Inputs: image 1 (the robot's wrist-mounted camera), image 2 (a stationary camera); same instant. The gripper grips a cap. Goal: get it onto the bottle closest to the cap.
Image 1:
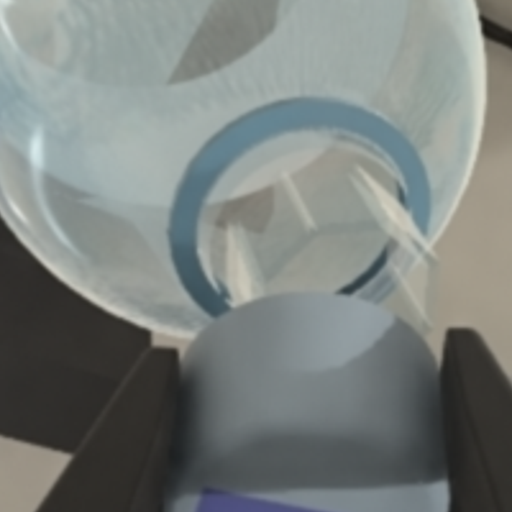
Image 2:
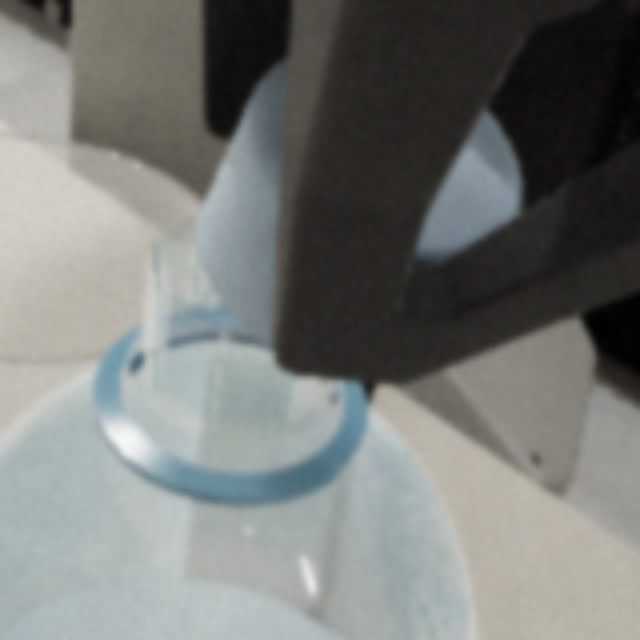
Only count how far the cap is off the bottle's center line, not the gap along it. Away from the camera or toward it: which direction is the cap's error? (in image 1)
Away from the camera.
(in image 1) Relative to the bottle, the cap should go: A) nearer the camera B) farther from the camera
A
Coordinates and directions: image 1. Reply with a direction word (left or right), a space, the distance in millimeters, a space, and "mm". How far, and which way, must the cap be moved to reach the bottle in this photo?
right 7.6 mm
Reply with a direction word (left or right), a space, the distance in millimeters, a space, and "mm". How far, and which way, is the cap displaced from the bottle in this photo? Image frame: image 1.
left 7.6 mm
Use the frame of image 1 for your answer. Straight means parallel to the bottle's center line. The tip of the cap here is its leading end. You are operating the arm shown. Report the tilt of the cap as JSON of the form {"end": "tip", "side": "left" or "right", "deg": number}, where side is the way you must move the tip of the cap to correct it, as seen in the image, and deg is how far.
{"end": "tip", "side": "left", "deg": 17}
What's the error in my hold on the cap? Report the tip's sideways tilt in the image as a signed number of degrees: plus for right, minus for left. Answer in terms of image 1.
17°
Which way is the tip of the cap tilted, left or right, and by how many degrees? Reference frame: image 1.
Right, 17 degrees
